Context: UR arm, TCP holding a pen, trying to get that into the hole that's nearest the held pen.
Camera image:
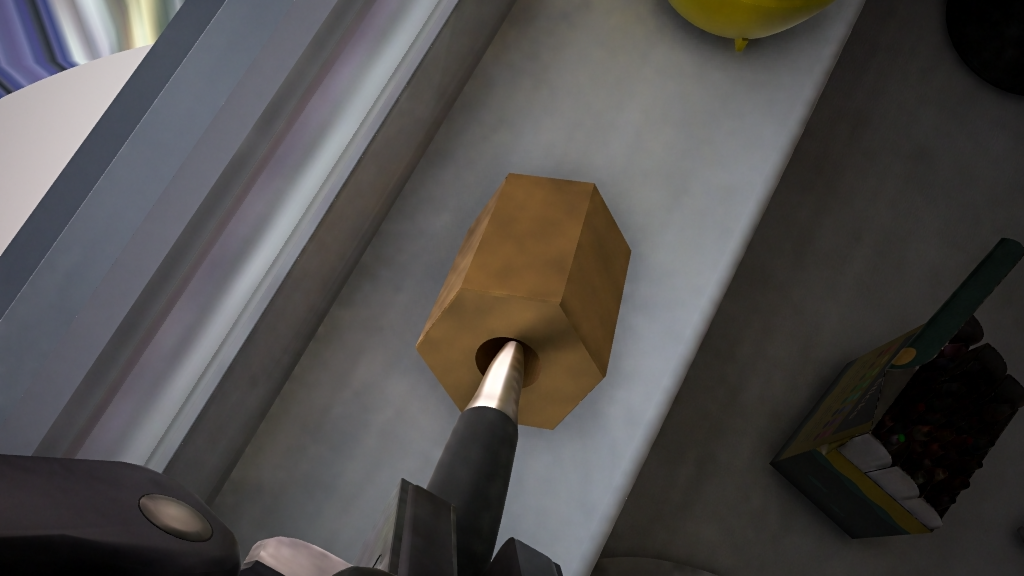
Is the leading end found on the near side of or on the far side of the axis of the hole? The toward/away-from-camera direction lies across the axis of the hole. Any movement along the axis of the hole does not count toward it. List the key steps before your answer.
Leading end at [513, 348], hole at [508, 363]
Gap along the axis ≈ 1.2 mm
Pushed straight in, it lands at [515, 344]
Its miss has a component of 20.3 px to the near side
Scale that way ≈ 4.12 px/mm
Offset = 20.3 / 4.12 = 4.9 mm
Final answer: Near side

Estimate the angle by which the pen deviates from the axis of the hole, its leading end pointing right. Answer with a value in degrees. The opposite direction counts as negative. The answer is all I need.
0

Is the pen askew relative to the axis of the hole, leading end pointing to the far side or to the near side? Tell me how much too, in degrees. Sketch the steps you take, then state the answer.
If it were straight, the pen would be seen about 42° from end-on
It's seen about 35° from end-on
Its back end leans 42 - 35 = 7° to the near side, so its leading end points to the far side
Final answer: Far side, 7 deg

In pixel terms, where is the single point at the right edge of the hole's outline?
[540, 374]

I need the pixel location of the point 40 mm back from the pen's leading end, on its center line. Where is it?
[463, 503]

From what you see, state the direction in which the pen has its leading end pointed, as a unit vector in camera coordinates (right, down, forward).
[0.18, -0.50, 0.85]

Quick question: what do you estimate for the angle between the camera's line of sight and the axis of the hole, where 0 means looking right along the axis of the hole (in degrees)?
43 deg

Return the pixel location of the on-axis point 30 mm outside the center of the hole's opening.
[467, 487]
